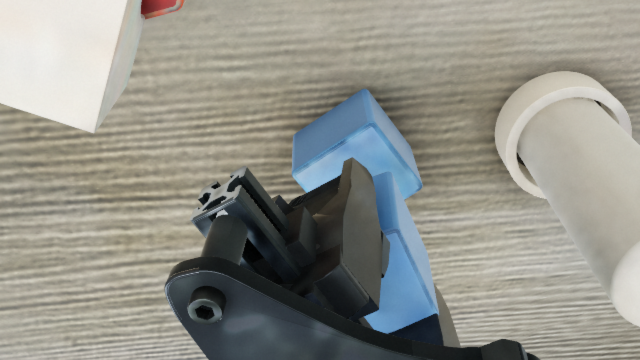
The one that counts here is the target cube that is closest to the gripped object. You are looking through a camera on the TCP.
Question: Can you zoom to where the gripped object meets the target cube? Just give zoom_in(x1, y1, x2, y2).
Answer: zoom_in(320, 70, 580, 330)
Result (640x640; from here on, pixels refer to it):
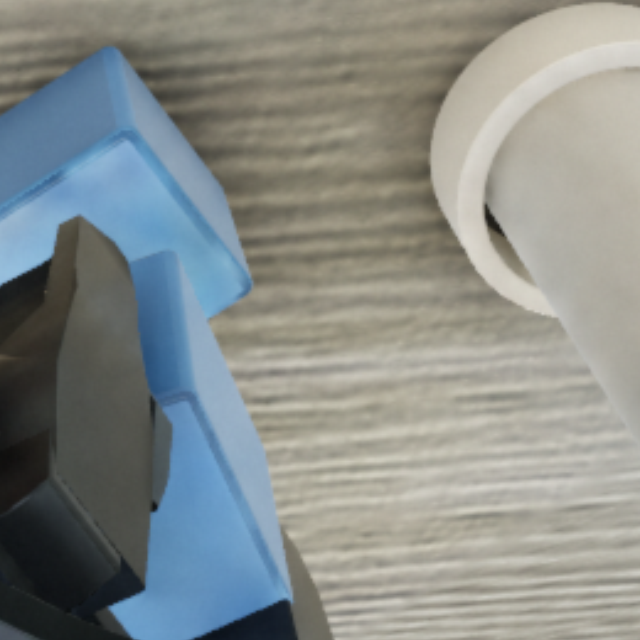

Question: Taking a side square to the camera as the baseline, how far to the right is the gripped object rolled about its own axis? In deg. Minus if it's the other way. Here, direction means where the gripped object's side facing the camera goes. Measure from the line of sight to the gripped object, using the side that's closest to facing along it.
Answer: -19

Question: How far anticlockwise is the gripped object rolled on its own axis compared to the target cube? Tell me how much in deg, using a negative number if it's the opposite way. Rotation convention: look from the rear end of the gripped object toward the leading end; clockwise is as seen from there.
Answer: -14

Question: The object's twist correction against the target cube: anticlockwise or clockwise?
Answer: The twist correction is anticlockwise.
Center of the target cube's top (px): (93, 275)

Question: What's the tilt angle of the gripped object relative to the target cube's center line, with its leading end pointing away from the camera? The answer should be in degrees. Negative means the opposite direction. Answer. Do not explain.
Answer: -2

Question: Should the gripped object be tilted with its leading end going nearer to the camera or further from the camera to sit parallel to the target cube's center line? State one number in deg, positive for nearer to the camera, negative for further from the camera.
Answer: -2

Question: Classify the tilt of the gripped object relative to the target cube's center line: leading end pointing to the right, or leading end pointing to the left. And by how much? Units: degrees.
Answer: 3° right

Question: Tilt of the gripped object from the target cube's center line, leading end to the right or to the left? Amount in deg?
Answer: 3° right
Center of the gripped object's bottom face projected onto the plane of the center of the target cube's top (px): (79, 277)
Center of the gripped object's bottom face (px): (95, 393)
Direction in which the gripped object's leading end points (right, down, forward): [0.02, -0.51, 0.86]
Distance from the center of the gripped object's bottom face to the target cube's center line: 1.7 mm
